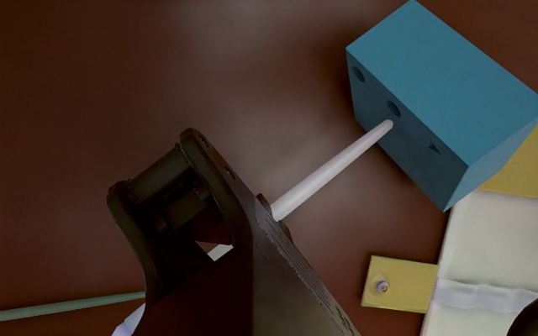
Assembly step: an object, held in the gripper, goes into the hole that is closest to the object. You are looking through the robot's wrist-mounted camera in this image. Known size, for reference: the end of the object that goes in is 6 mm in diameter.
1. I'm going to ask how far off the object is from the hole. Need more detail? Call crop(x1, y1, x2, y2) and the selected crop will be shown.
crop(320, 60, 430, 170)
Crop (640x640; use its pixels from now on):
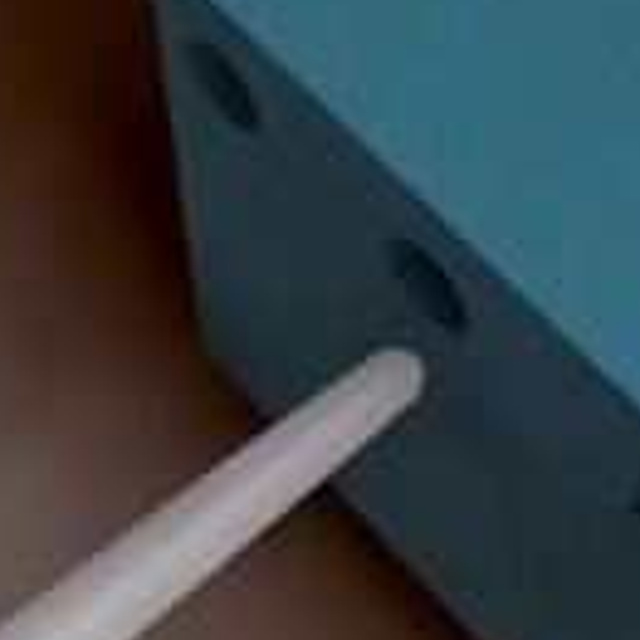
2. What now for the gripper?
Tilt the object's back end 5° away from the camera, pivoting on its leading end. Move the object 3.9 mm up in the image and 5.6 mm toward the camera. Then slide it straight in.
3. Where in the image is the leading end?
(412, 363)
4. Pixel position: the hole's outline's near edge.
(444, 271)
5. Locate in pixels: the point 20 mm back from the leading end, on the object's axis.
(203, 526)
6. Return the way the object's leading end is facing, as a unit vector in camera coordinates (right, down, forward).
[0.79, -0.61, 0.08]
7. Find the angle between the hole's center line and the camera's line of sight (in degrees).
71
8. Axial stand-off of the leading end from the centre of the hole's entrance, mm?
2.5 mm
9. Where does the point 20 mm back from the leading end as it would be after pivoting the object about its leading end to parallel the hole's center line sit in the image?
(194, 523)
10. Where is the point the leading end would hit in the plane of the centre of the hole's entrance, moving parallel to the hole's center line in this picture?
(439, 343)
